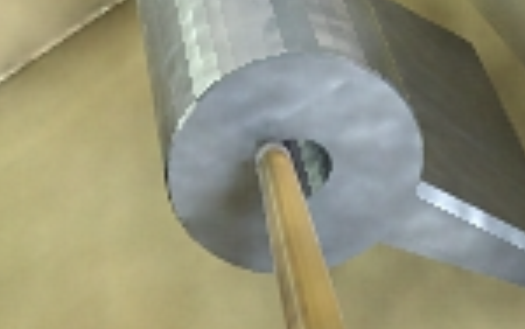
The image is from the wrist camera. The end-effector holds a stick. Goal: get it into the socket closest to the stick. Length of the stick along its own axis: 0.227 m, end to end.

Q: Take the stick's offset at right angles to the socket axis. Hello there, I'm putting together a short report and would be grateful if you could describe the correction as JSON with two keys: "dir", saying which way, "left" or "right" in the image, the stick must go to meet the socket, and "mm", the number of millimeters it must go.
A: {"dir": "right", "mm": 1.9}

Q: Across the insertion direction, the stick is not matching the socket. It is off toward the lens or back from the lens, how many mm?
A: Toward the lens, 3.8 mm.
